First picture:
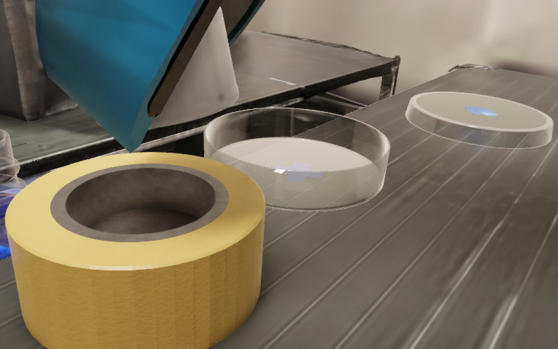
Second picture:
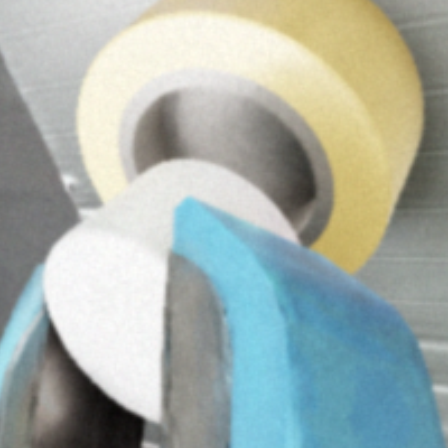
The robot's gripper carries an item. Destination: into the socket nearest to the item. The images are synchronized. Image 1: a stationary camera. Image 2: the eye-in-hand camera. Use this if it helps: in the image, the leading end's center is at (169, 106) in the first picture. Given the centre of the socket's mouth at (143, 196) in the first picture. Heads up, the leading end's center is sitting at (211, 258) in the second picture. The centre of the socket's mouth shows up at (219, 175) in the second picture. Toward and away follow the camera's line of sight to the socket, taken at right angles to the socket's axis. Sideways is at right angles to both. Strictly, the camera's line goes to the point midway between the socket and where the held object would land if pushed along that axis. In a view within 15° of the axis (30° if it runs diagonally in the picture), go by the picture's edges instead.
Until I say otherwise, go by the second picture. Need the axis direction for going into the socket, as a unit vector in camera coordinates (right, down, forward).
[0.45, -0.62, 0.65]
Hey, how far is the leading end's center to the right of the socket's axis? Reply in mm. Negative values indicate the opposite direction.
8
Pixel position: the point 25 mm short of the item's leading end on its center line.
(129, 333)
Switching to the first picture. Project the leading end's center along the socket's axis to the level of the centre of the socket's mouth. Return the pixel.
(171, 188)
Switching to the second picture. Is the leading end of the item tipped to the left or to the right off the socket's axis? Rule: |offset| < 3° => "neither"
Right
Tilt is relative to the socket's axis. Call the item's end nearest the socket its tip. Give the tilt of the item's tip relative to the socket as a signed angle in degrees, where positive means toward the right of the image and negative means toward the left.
+11°
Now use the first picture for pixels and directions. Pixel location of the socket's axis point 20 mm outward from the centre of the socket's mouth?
(140, 132)
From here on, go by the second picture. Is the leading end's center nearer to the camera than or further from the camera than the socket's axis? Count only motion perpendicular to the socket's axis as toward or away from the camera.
Nearer
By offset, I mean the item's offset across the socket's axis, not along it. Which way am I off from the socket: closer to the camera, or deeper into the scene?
Closer to the camera.
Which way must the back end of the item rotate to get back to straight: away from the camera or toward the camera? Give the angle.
Away from the camera, 2°
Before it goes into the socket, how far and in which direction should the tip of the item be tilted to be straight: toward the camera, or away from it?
2° toward the camera
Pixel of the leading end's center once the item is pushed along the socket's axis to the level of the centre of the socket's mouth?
(260, 180)
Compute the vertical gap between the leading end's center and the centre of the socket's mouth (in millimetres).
26 mm
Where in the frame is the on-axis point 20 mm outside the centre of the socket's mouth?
(179, 230)
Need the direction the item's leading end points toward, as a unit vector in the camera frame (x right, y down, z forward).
[0.58, -0.48, 0.66]
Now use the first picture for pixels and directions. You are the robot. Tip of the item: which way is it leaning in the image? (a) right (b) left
a
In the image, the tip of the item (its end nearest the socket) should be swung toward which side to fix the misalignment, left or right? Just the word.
left
